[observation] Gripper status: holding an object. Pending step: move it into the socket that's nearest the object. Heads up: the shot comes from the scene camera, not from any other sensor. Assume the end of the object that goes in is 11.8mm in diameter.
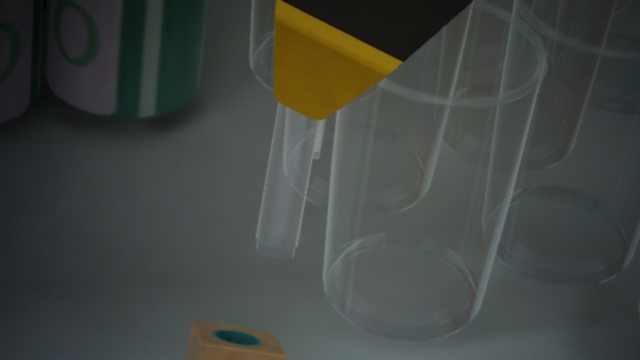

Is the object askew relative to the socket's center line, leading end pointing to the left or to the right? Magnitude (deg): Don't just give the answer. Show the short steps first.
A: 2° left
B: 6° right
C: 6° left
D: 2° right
Leading end at (274, 252)
30 mm back along its center line: (292, 148)
If it were straight, that would be at (296, 148)
The difference has a component of 3.3 px to the left
At about 3.65 px/mm, that's 3.3 / 3.65 = 0.9 mm
Its rear end leans asin(0.9 / 30) = 2° that way, so its leading end points to the right
=> D
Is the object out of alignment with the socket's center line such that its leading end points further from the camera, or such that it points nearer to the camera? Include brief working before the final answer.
Leading end at (274, 252)
30 mm back along its center line: (292, 148)
If it were straight, that would be at (296, 148)
The difference has a component of 1.2 px nearer to the camera
At about 0.6 px/mm, that's 1.2 / 0.6 = 2.0 mm
Its rear end leans asin(2.0 / 30) = 4° that way, so its leading end points further from the camera
=> further
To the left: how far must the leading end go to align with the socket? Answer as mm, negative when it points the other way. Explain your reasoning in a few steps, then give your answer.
Leading end at (274, 252), socket at (237, 337)
Gap along the axis ≈ 26.6 mm
Pushed straight in, it lands at (256, 343)
Its miss has a component of 20.0 px to the right
Scale that way ≈ 3.57 px/mm
Offset = 20.0 / 3.57 = 5.6 mm
=> 5.6
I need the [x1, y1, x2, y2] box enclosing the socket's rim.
[215, 330, 259, 345]
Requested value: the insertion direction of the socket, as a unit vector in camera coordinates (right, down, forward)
[-0.20, 0.96, 0.18]
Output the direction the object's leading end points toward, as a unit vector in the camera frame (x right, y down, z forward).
[-0.17, 0.96, 0.24]
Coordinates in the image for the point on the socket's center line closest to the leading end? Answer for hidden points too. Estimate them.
(255, 246)
